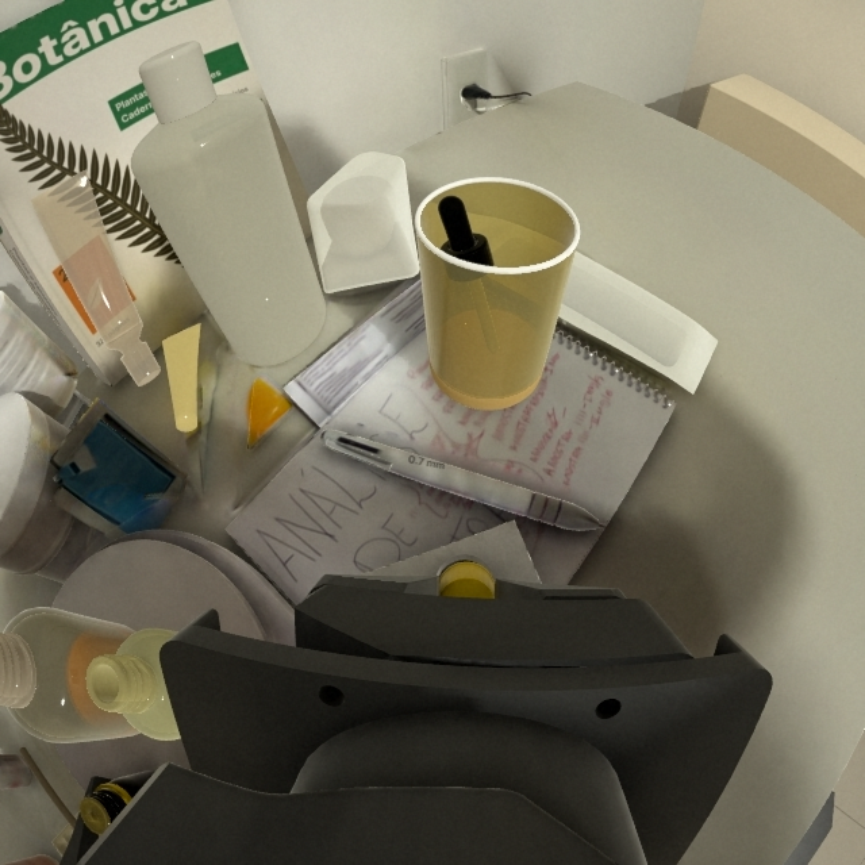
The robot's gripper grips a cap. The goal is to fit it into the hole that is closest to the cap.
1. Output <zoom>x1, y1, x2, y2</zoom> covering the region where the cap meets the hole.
<zoom>400, 510, 540, 650</zoom>
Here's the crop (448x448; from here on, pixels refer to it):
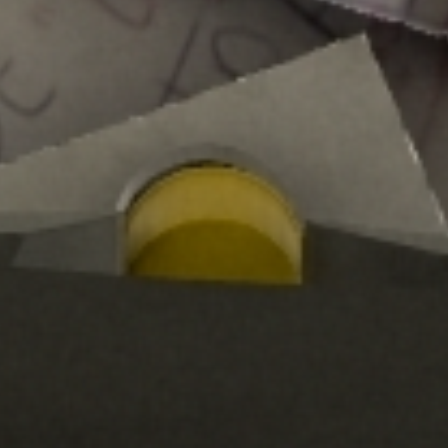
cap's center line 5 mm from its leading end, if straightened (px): (212, 248)
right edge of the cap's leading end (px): (302, 251)
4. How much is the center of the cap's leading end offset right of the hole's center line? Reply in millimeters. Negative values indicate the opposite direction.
0.4
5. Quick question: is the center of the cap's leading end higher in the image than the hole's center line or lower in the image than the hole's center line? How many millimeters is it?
lower, 3.6 mm
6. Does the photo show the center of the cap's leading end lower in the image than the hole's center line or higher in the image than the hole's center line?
lower
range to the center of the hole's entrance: 18.0 cm
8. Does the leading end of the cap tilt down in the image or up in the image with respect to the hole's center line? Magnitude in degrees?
up, 24°
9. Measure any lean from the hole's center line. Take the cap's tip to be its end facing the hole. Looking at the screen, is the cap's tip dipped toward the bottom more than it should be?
No
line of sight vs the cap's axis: 17°
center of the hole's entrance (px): (205, 233)
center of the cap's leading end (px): (210, 253)
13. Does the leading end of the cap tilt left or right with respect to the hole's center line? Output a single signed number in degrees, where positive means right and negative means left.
2
